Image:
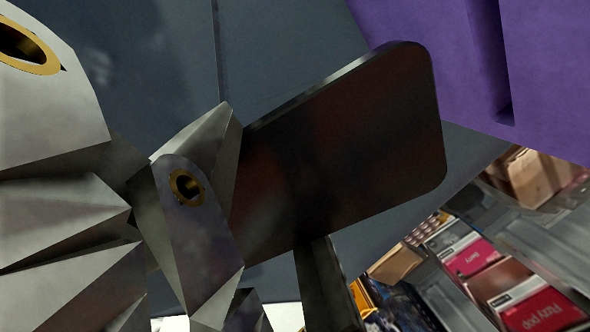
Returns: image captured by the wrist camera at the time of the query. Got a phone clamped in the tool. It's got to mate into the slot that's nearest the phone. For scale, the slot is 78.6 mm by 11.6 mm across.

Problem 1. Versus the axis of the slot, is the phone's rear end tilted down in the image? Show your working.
Leading end at x=435, y=120
50 mm back along its center line: x=330, y=171
If it were straight, that would be at x=345, y=194
The difference has a component of 27.7 px up in the image
At about 2.15 px/mm, that's 27.7 / 2.15 = 12.9 mm
Its rear end leans asin(12.9 / 50) = 15° that way, so its leading end points down in the image
=> No
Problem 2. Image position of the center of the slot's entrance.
x=490, y=59
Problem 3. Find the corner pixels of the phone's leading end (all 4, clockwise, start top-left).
x=415, y=43, x=432, y=46, x=449, y=176, x=437, y=165
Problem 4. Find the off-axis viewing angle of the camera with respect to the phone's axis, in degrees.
67 deg
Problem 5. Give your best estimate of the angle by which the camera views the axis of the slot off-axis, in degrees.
53 deg
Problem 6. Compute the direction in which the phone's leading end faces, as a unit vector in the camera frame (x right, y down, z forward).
[0.87, -0.45, -0.21]
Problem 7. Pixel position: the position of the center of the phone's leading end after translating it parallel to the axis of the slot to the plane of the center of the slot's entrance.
x=501, y=64
